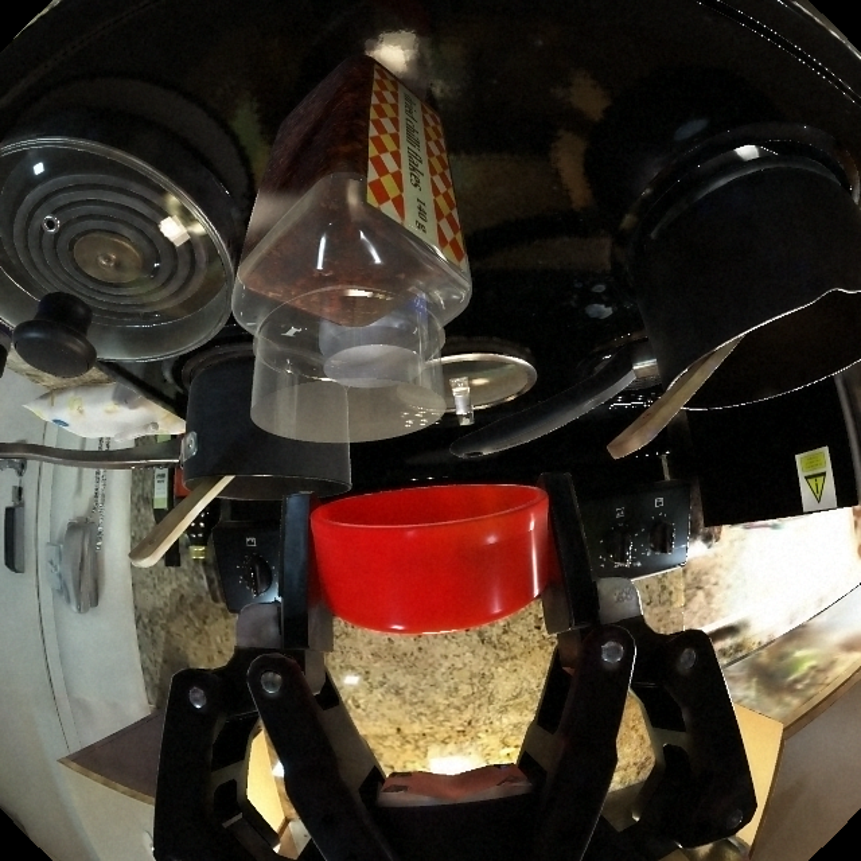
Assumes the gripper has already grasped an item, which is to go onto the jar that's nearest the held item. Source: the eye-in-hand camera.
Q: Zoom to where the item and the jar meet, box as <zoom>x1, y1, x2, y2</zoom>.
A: <zoom>230, 140, 760, 670</zoom>
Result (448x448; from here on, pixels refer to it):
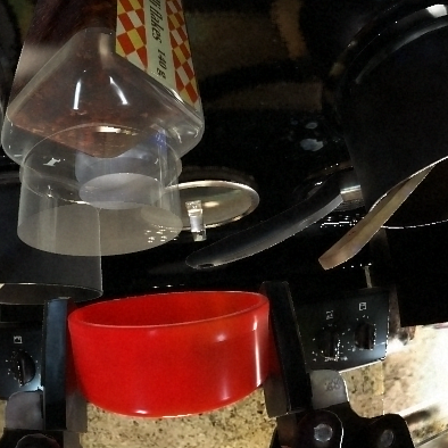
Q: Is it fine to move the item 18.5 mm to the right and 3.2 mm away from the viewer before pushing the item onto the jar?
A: Not yet. That move goes the wrong way. Tilt the item's back end 15° toward the viewer, pivoting on its leading end. Move the item 18.5 mm to the left and 3.2 mm away from the viewer. Then guide it straight on.
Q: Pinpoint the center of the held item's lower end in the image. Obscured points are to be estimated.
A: [167, 302]
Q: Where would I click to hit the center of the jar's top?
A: [100, 235]
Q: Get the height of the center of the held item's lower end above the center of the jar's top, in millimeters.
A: 22.0
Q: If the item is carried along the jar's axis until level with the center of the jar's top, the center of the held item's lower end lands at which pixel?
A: [161, 228]
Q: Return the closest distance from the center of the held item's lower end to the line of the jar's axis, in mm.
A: 18.8
